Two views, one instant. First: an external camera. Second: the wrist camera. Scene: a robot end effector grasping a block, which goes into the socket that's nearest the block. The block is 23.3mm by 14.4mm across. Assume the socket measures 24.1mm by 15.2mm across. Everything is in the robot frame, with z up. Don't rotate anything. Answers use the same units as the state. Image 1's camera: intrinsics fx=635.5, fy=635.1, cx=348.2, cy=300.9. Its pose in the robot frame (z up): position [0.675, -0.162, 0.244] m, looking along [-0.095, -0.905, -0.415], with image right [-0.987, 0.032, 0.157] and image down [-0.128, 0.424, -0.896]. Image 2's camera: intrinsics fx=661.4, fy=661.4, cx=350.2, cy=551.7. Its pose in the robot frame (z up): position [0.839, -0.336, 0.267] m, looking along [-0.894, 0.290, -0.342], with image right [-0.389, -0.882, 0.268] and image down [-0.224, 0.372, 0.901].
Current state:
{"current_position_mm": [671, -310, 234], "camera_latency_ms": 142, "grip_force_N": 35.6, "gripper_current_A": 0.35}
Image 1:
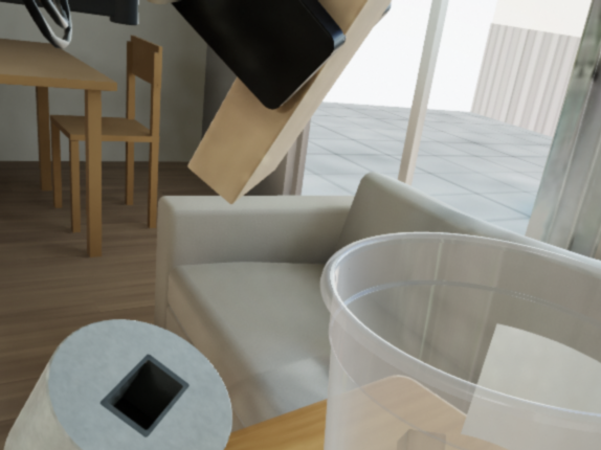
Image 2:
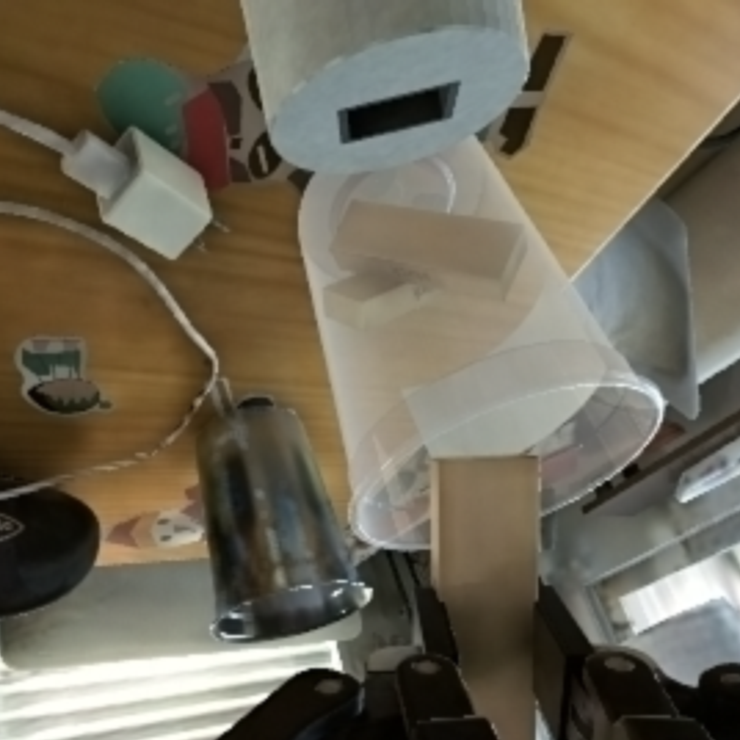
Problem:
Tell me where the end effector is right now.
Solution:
[671, -310, 234]
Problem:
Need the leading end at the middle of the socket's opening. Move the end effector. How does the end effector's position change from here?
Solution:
[23, -12, -81]
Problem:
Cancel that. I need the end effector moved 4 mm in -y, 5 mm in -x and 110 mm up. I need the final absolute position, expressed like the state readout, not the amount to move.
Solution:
[666, -314, 344]
